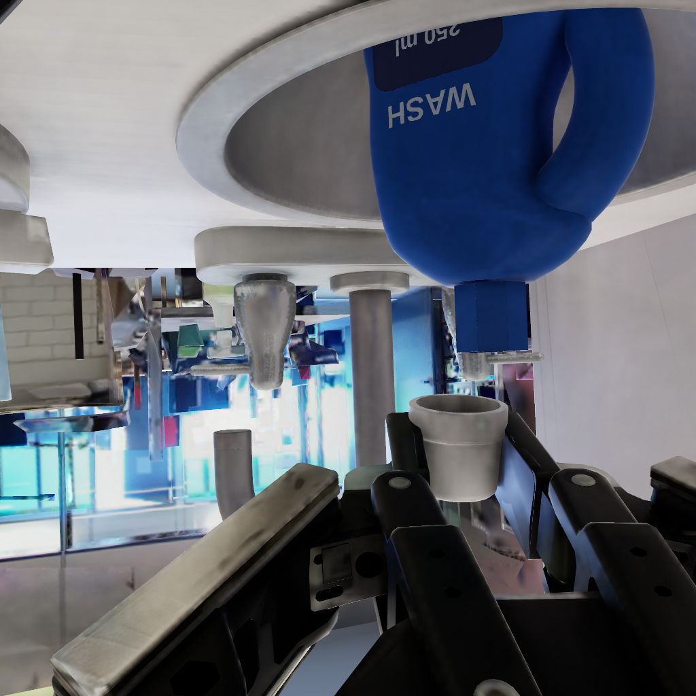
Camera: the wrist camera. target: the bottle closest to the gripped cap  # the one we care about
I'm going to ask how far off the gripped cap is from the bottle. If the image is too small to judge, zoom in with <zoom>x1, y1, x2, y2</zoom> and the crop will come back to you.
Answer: <zoom>360, 300, 610, 550</zoom>
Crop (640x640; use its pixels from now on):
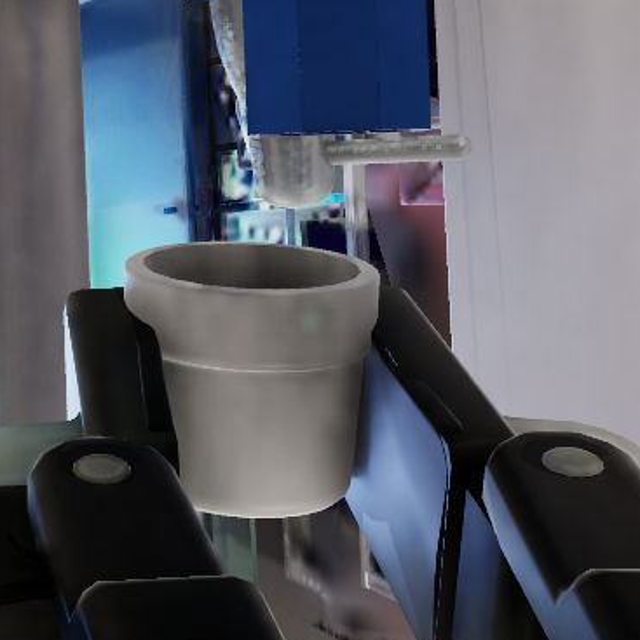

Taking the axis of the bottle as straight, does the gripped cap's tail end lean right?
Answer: no

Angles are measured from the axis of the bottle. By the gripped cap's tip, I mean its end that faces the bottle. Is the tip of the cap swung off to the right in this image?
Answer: Yes.
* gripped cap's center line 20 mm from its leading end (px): [244, 455]
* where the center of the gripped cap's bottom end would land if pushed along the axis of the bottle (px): [244, 135]

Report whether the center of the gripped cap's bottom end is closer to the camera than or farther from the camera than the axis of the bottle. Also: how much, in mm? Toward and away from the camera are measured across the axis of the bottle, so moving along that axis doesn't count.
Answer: Unclear from this view: probably between 16.0 mm closer and 7.0 mm farther. I'd look again from closer, or from another side.
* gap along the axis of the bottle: 13.1 mm
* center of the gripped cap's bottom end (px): [250, 264]
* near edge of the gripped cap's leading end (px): [246, 292]

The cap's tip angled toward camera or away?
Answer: toward
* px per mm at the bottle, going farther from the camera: 0.3
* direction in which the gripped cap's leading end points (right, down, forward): [0.01, -0.99, -0.12]
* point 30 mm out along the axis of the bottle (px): [350, 414]
